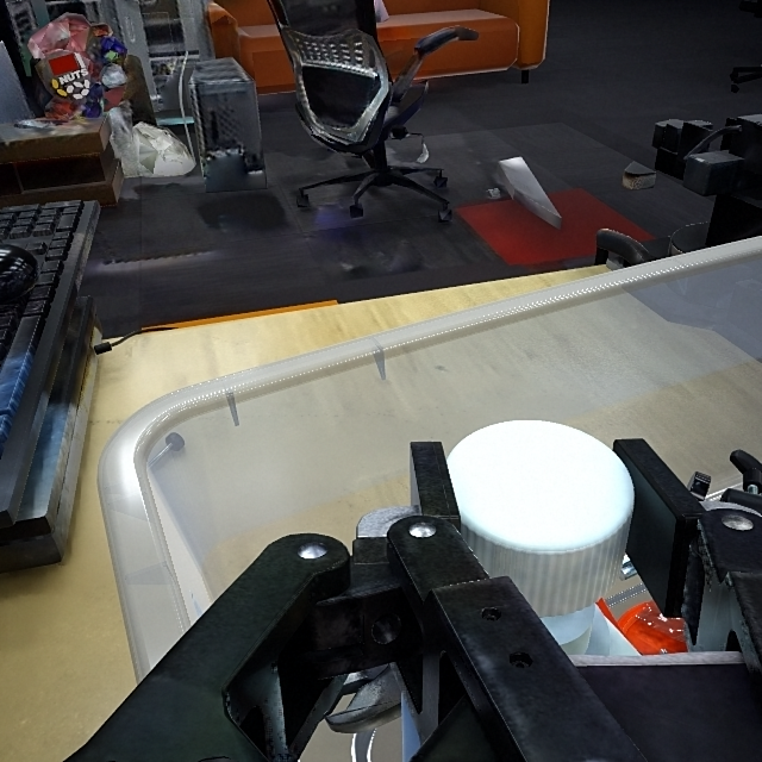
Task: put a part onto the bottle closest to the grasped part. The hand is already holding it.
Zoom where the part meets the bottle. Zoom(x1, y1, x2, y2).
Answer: zoom(380, 392, 750, 762)
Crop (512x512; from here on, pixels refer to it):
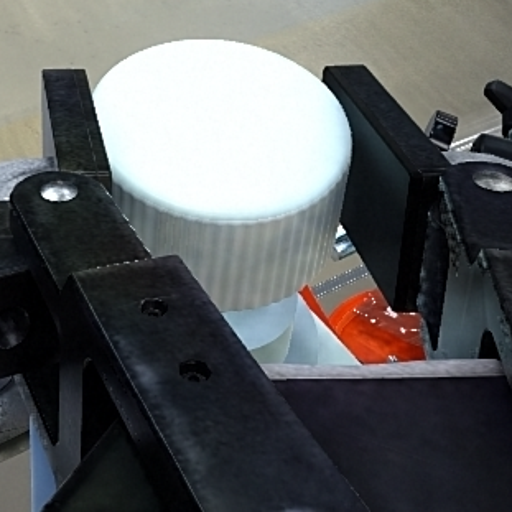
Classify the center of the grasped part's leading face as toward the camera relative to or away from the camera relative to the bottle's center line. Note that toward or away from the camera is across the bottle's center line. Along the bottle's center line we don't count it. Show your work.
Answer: Lower end at [207, 208], bottle at [216, 285]
Gap along the axis ≈ 22.8 mm
Pushed straight on, it lands at [196, 300]
Its miss has a component of 18.5 px toward the camera
Scale that way ≈ 4.43 px/mm
Offset = 18.5 / 4.43 = 4.2 mm
Final answer: toward
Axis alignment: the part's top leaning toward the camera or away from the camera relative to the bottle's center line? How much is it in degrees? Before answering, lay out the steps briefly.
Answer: If it were straight, the part would be seen about 45° from end-on
It's seen about 42° from end-on
Its top leans 45 - 42 = 3° toward the camera, so its lower end points away from the camera
Final answer: toward, 3 deg
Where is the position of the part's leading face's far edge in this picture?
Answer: [218, 123]
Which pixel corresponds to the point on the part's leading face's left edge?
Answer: [85, 188]
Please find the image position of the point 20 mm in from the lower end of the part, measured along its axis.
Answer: [216, 119]
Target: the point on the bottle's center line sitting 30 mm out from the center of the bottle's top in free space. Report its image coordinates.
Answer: [233, 161]
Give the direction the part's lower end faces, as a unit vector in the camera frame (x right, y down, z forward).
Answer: [0.05, 0.81, 0.59]
